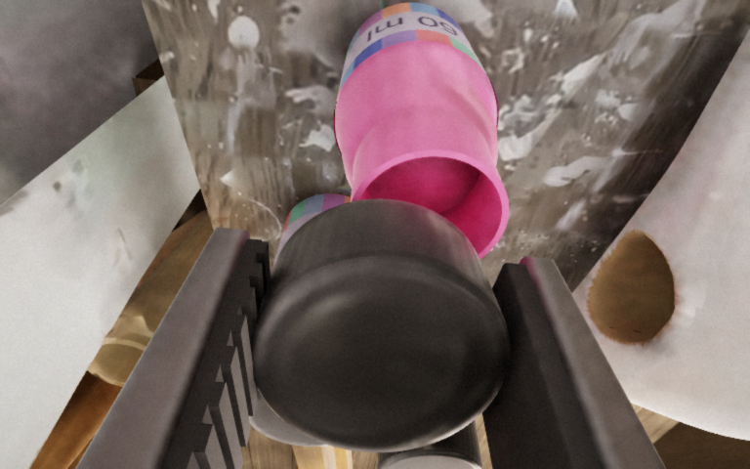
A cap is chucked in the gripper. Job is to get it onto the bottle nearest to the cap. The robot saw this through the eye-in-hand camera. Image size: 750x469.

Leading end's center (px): [378, 294]
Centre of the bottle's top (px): [428, 221]
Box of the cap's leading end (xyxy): [272, 197, 483, 371]
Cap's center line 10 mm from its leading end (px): [379, 335]
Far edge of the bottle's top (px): [428, 277]
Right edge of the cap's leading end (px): [483, 287]
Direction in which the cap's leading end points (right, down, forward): [-0.01, -0.46, 0.89]
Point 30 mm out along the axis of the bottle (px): [449, 371]
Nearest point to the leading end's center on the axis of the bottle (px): [433, 262]
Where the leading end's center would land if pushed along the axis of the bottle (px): [378, 253]
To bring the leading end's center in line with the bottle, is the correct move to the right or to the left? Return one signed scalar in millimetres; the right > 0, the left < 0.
9.4
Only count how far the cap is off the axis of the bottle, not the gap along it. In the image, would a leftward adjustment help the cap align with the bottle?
No
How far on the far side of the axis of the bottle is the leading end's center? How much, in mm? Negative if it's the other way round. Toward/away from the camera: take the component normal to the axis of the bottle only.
6.9
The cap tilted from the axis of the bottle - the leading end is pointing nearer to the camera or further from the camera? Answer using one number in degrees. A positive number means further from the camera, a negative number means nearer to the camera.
12
